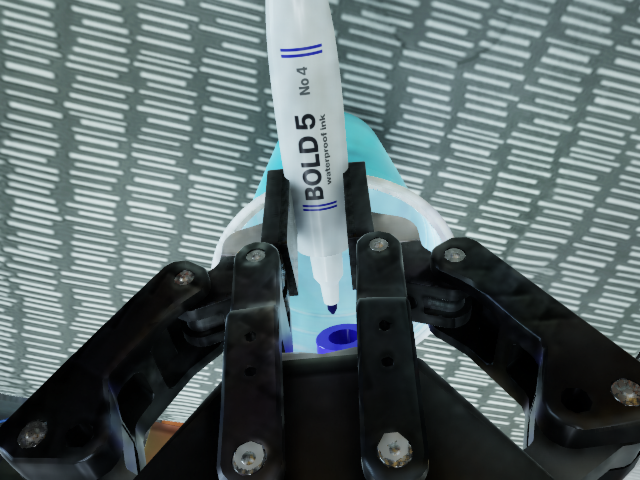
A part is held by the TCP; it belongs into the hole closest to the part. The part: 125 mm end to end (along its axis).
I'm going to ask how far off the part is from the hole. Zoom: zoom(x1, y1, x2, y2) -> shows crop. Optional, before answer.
zoom(250, 240, 390, 380)
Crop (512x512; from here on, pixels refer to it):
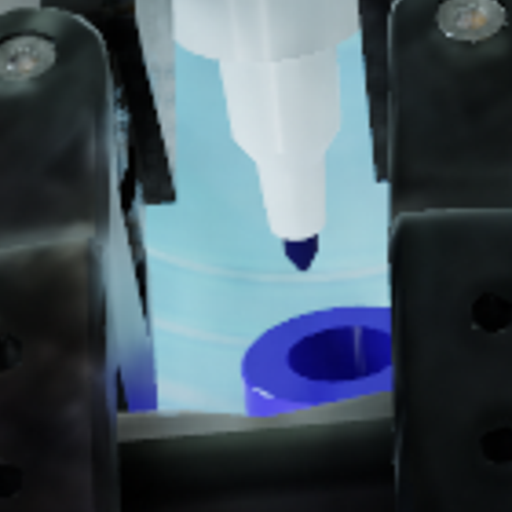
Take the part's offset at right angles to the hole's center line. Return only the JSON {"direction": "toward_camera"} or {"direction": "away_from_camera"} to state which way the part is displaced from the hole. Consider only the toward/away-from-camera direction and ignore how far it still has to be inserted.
{"direction": "away_from_camera"}
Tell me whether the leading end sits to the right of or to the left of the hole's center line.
left
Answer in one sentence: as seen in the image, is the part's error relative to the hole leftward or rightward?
Its error is leftward.
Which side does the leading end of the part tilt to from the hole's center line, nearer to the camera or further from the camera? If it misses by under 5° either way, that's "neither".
further
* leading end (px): (303, 270)
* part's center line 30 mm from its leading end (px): (279, 72)
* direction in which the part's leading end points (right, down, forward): [0.10, 0.74, 0.66]
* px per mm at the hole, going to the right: 9.2
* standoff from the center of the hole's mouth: 8.3 mm
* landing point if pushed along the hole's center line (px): (309, 329)
